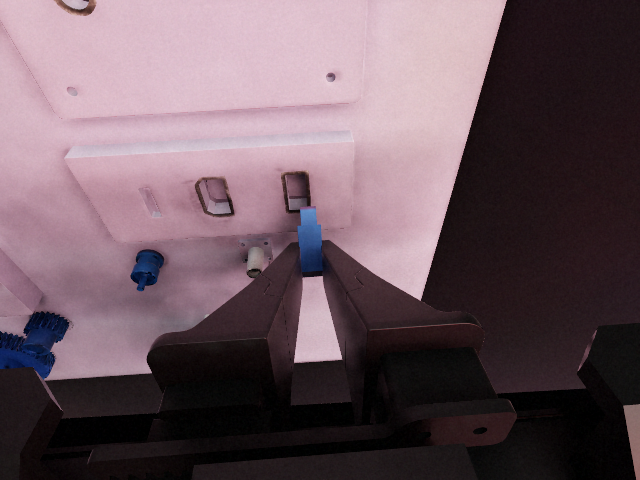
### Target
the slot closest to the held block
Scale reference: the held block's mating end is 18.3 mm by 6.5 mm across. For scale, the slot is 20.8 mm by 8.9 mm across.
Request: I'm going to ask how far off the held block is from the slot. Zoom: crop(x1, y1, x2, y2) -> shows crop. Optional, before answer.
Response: crop(210, 150, 360, 300)
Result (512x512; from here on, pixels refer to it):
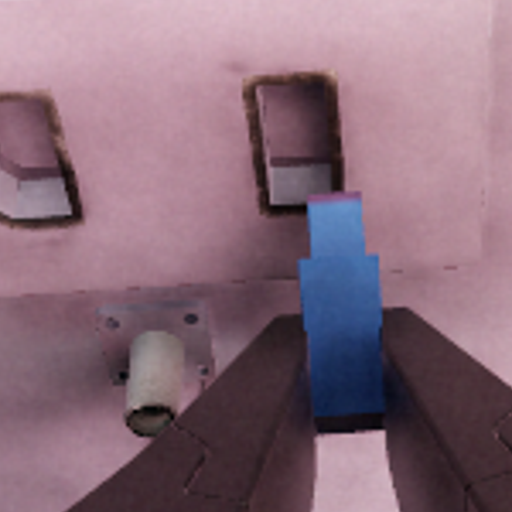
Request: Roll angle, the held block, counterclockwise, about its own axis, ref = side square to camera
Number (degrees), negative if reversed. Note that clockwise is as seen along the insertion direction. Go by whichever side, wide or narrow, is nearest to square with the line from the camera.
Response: 0
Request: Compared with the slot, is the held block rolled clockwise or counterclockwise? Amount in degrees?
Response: 0°
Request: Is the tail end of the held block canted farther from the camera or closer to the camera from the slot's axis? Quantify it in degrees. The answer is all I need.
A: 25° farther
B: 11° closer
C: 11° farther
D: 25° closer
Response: A
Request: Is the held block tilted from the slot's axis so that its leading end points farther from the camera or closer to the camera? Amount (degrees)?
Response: 25° closer
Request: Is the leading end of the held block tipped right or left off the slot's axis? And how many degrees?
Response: 1° left
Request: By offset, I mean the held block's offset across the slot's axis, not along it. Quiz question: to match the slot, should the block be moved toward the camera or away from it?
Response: Toward it
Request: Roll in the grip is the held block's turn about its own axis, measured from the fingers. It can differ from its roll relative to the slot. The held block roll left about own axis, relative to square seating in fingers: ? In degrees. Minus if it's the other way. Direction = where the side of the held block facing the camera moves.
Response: 1
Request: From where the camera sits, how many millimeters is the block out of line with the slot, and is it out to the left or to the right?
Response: 4.8 mm, to the right
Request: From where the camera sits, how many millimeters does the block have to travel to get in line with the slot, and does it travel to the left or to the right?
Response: 4.8 mm, to the left
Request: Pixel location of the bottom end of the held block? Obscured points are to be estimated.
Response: [336, 222]
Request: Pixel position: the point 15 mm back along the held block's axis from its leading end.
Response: [344, 334]
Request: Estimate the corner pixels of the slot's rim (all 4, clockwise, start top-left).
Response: [255, 85], [325, 81], [334, 204], [269, 208]
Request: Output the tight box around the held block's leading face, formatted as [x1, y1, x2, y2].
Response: [307, 191, 363, 250]
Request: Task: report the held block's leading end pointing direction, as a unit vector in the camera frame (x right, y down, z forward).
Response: [-0.07, -0.94, 0.32]
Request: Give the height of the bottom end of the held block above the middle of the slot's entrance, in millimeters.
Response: 11.8
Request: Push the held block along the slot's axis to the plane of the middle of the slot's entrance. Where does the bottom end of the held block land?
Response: [333, 162]
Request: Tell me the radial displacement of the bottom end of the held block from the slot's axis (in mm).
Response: 5.5
